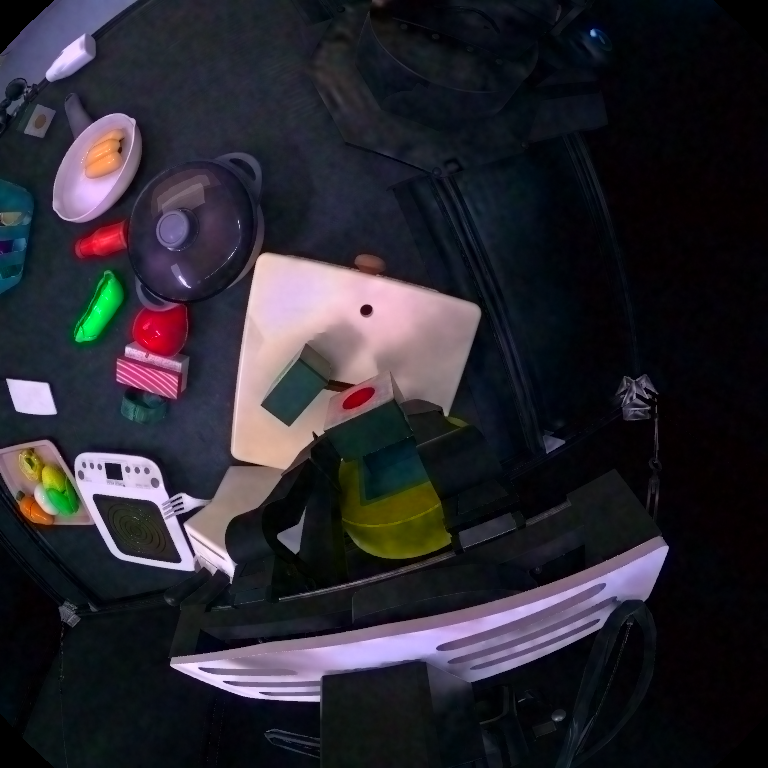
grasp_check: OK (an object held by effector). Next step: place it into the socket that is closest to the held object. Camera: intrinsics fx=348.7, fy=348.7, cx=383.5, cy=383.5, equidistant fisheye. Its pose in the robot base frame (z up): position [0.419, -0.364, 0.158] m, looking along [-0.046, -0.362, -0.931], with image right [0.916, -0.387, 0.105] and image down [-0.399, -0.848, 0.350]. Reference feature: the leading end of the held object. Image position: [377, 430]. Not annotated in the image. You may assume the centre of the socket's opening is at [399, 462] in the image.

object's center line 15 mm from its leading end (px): [364, 408]
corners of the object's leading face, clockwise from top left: [348, 426], [406, 400], [413, 435], [344, 464]
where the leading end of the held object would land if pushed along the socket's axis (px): [387, 450]
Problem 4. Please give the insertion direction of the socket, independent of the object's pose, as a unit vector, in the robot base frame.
[0.00, -1.00, 0.00]
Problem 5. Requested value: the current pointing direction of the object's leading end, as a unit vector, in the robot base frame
[0.06, -1.00, -0.02]
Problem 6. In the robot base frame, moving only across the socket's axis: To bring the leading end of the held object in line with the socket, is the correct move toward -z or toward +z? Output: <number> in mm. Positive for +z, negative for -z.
15.4
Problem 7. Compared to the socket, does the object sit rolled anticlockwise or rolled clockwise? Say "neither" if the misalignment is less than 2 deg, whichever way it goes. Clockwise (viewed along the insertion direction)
clockwise
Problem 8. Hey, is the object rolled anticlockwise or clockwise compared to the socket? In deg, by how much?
4 deg clockwise
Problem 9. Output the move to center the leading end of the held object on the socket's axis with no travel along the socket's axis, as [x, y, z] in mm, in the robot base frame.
[4.7, 0.0, 15.4]
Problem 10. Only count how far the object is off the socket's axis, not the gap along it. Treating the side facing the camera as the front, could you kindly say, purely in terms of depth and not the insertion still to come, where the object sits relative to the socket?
Behind it
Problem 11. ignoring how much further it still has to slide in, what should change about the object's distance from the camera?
make it closer
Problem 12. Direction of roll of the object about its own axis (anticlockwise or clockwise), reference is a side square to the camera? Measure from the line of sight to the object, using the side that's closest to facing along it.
clockwise
